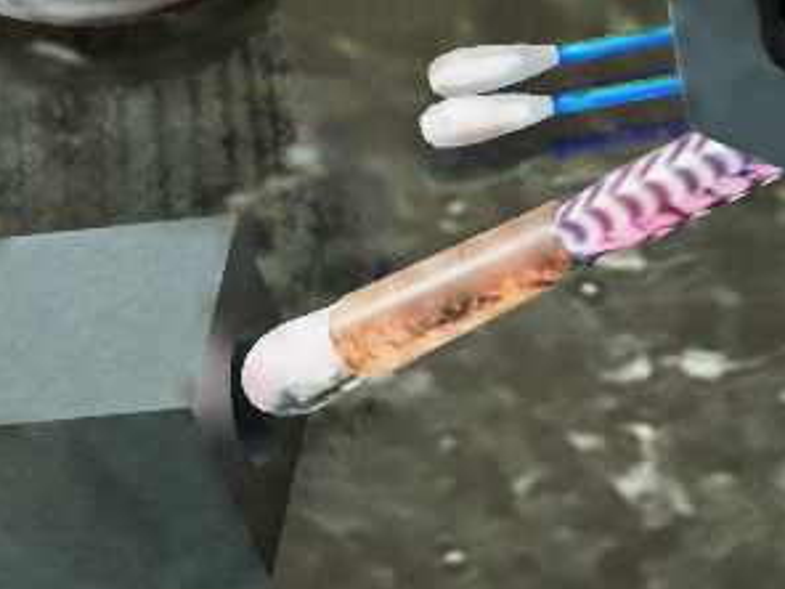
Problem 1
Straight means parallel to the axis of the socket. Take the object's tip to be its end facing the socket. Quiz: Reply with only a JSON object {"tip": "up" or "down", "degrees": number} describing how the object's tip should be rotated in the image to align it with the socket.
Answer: {"tip": "up", "degrees": 16}

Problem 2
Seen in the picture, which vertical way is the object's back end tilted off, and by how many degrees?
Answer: Up, 16°

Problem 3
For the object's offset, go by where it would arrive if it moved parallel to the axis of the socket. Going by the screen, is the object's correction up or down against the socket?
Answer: The correction is down on the screen.

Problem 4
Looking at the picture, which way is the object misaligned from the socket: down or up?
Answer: Up

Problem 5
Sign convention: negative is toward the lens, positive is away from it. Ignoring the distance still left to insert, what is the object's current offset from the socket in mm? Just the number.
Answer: -3.1

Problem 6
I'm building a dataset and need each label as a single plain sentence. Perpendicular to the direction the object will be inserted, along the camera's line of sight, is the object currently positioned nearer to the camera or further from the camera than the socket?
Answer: It is positioned nearer to the camera.

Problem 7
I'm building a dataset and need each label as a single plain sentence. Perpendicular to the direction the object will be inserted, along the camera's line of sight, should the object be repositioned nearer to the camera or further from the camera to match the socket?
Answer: It should be repositioned further from the camera.

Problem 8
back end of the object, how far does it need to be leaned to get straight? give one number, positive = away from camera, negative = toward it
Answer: +20°

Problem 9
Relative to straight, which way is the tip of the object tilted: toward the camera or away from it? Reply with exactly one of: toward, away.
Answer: away
